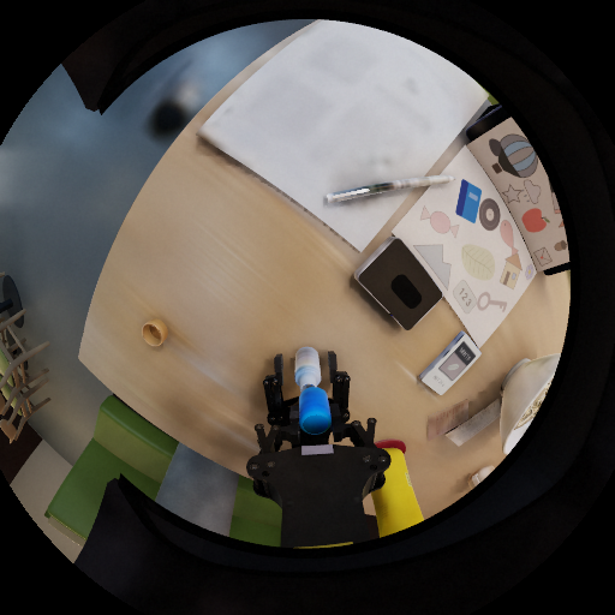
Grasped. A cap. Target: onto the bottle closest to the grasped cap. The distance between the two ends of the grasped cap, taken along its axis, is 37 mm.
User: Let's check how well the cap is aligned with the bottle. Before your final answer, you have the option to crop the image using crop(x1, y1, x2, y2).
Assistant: crop(240, 350, 370, 480)
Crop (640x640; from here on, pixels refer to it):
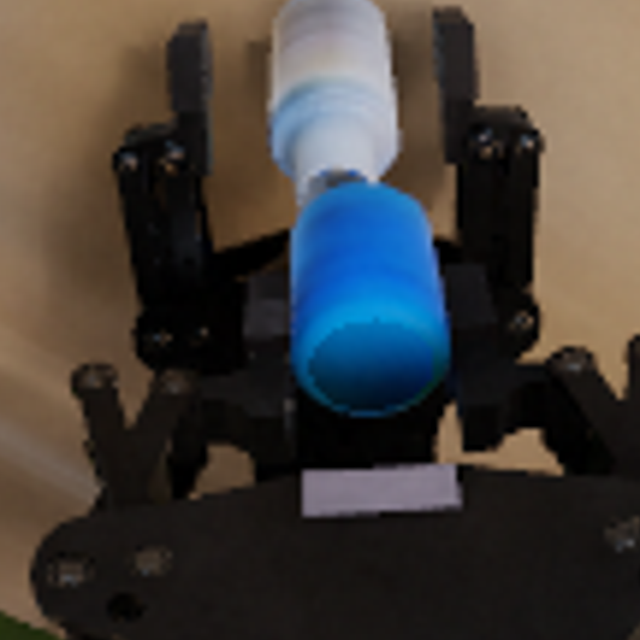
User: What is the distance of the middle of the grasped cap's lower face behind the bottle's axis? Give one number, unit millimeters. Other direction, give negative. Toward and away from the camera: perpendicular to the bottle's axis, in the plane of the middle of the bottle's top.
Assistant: 4.3
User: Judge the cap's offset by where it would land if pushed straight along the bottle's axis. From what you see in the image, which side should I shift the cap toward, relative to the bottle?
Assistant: The left
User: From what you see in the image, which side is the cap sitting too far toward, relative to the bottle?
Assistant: The right
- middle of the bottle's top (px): (336, 194)
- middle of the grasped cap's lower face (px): (361, 240)
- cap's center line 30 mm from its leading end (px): (369, 338)
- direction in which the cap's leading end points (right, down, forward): [-0.02, -0.21, 0.98]
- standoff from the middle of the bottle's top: 8.9 mm
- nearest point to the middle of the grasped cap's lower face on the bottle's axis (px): (337, 225)
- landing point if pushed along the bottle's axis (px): (359, 210)
